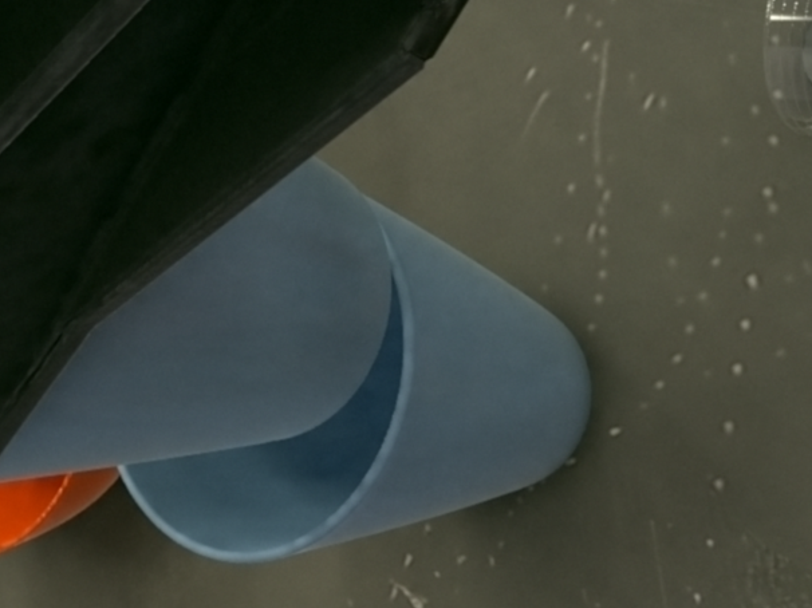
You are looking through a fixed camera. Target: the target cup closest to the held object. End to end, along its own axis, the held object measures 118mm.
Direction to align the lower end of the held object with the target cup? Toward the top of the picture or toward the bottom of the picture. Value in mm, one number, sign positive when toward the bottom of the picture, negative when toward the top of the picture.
13
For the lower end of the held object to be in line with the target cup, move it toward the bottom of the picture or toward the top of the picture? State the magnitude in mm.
13 mm down
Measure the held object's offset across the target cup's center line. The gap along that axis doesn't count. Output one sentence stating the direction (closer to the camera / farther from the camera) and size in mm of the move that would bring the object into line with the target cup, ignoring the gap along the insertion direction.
Move it 18 mm farther from the camera.
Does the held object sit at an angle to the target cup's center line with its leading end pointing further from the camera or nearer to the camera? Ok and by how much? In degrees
1° further
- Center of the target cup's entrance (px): (239, 353)
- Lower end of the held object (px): (270, 296)
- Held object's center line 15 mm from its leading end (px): (222, 285)
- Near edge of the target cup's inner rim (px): (399, 386)
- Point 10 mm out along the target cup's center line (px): (208, 349)
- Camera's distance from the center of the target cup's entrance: 24.0 cm
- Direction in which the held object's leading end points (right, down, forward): [0.57, 0.19, 0.80]
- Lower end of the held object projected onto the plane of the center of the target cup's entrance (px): (316, 306)
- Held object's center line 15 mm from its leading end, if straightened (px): (220, 285)
